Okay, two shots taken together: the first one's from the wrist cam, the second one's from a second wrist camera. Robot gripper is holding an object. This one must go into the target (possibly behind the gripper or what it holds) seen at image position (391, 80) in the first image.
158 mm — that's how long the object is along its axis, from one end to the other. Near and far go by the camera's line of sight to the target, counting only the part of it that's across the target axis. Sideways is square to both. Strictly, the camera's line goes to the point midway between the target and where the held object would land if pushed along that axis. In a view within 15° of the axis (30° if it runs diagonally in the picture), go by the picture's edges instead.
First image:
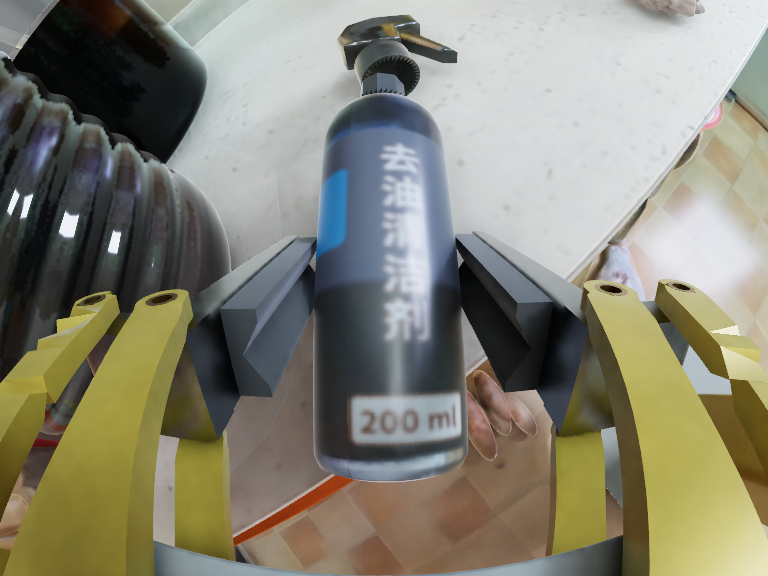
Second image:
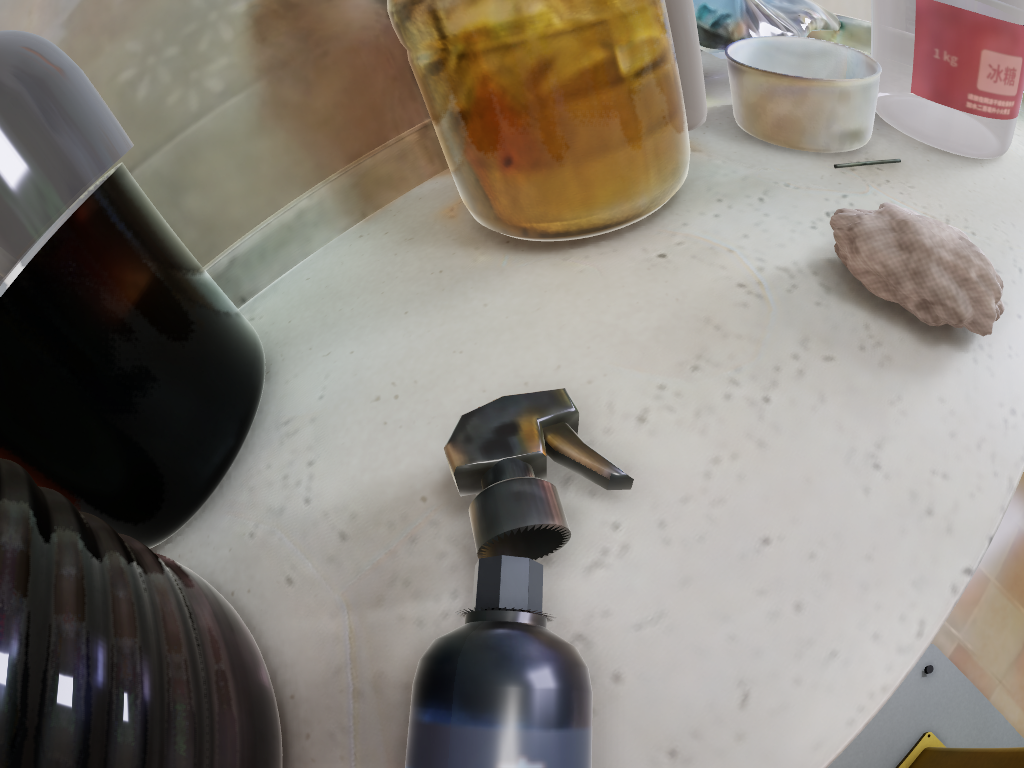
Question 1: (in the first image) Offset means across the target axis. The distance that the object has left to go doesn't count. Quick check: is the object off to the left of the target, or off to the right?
It's off to the left.
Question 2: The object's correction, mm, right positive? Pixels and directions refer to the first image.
5.9 mm
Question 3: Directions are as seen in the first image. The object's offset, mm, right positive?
-5.9 mm
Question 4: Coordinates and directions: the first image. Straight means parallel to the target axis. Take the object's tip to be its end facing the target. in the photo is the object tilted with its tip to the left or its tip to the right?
right
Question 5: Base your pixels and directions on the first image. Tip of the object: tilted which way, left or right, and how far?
15.2° to the right
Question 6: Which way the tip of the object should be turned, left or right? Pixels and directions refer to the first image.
It should be turned to the left.
